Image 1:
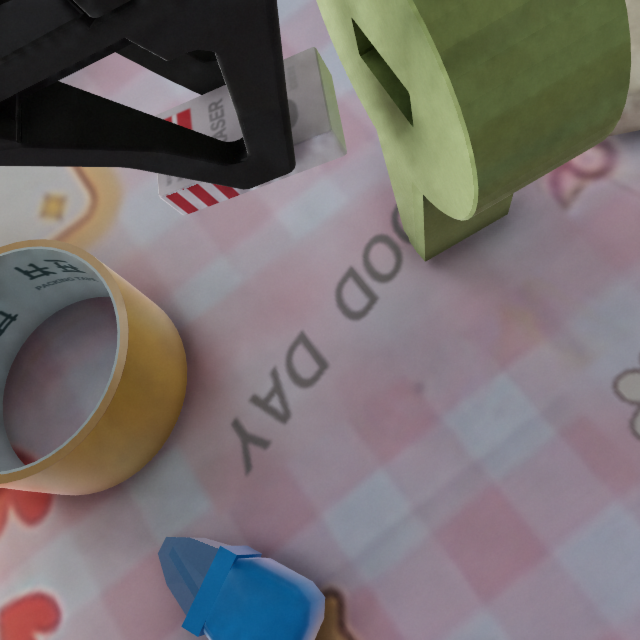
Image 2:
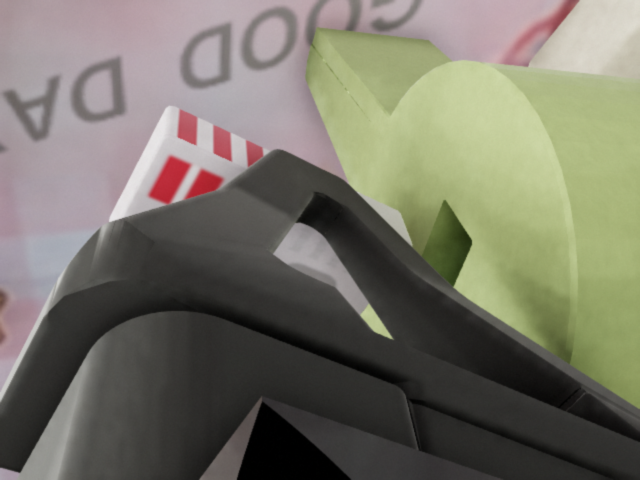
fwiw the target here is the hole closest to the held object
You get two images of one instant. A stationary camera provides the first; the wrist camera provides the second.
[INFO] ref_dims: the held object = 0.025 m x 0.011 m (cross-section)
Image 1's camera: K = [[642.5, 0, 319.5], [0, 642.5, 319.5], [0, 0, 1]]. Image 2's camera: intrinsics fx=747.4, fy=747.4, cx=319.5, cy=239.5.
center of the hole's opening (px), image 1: (382, 72)
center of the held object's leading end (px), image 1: (331, 99)
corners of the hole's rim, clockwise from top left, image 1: (350, 16), (409, 93), (413, 128), (359, 55)
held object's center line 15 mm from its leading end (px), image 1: (275, 122)
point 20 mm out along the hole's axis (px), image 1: (309, 115)
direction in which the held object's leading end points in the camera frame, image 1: [0.92, -0.27, -0.30]
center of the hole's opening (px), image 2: (434, 275)
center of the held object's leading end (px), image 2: (370, 278)
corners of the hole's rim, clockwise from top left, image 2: (444, 198), (473, 242), (425, 350), (402, 304)
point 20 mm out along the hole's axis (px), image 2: (337, 276)
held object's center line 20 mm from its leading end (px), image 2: (275, 239)
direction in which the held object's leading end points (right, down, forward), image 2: [0.85, 0.36, 0.38]
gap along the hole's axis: 13.7 mm
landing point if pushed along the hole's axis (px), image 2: (436, 278)
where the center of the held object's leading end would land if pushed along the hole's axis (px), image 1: (382, 70)
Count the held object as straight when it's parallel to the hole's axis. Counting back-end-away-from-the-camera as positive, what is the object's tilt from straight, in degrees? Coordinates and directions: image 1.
19.5 degrees
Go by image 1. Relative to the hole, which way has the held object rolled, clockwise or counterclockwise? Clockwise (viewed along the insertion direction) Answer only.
counterclockwise
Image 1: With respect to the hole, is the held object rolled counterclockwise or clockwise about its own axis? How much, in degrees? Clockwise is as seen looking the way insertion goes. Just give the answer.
2.0° counterclockwise
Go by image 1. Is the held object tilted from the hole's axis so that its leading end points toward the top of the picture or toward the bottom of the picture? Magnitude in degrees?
8.0° down
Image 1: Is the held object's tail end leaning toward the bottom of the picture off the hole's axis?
no
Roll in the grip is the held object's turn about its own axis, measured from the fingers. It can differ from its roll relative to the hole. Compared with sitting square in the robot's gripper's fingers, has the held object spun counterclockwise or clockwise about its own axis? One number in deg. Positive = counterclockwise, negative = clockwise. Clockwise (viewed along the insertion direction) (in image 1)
1.0
